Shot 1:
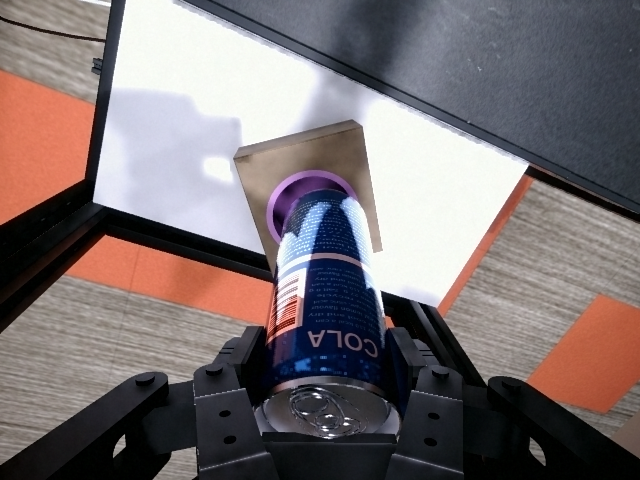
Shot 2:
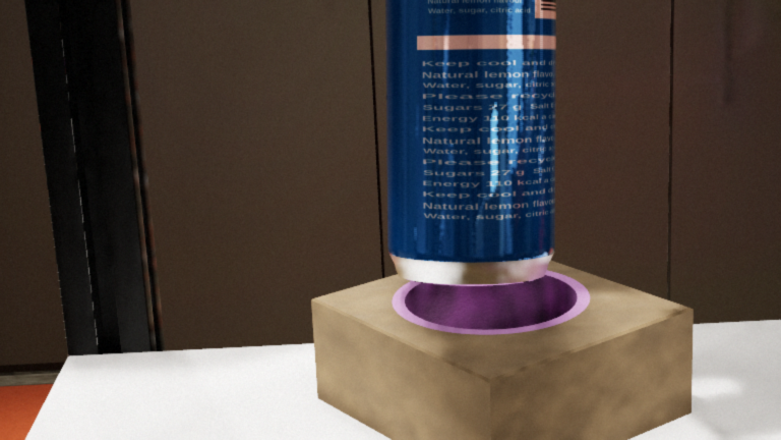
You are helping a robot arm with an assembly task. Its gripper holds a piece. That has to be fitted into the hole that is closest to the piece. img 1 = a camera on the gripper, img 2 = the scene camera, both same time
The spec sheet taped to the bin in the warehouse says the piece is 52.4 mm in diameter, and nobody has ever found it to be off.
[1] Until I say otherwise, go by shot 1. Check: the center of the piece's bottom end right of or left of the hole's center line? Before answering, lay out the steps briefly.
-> Leading end at (325, 220), hole at (313, 216)
Gap along the axis ≈ 8.9 mm
Pushed straight in, it lands at (323, 215)
Its miss has a component of 10.0 px right
Scale that way ≈ 1.49 px/mm
Offset = 10.0 / 1.49 = 6.7 mm
Final answer: right
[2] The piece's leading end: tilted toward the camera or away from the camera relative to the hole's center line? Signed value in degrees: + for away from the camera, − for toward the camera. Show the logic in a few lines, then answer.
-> Leading end at (325, 220)
50 mm back along its center line: (325, 269)
If it were straight, that would be at (336, 256)
The difference has a component of 10.7 px away from the camera
At about 1.64 px/mm, that's 10.7 / 1.64 = 6.5 mm
Its rear end leans asin(6.5 / 50) = 7° that way, so its leading end points toward the camera
Final answer: -7
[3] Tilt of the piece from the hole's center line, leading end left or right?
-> right
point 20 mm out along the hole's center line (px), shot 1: (316, 228)
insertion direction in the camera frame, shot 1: [-0.10, -0.43, 0.90]
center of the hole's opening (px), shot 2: (490, 297)
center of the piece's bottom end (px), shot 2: (471, 275)
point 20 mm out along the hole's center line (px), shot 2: (488, 237)
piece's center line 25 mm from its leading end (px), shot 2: (471, 195)
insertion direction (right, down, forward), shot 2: [0.05, 0.95, 0.29]
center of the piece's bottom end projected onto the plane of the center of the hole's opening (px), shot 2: (472, 301)
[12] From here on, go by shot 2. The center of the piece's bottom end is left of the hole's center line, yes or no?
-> yes
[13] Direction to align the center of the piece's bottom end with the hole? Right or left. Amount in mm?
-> right, 5.9 mm
